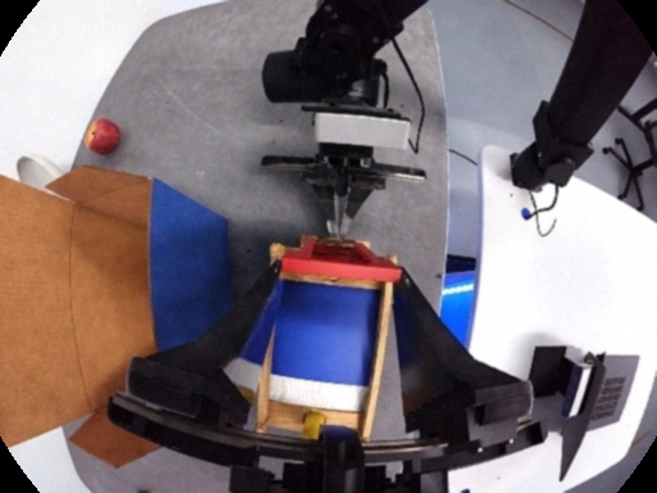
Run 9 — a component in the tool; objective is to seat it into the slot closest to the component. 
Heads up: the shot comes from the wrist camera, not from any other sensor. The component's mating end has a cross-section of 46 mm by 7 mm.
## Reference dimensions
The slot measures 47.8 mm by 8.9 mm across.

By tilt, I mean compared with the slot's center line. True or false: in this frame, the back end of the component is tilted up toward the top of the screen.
False
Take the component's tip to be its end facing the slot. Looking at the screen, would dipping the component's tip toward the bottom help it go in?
Yes
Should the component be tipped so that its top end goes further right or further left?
left
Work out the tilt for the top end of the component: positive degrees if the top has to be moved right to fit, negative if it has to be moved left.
-3.7°
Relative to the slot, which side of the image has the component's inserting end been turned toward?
Left
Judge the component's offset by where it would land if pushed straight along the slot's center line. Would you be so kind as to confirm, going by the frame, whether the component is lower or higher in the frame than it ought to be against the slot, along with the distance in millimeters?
Higher, 1.8 mm
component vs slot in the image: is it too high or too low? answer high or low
high
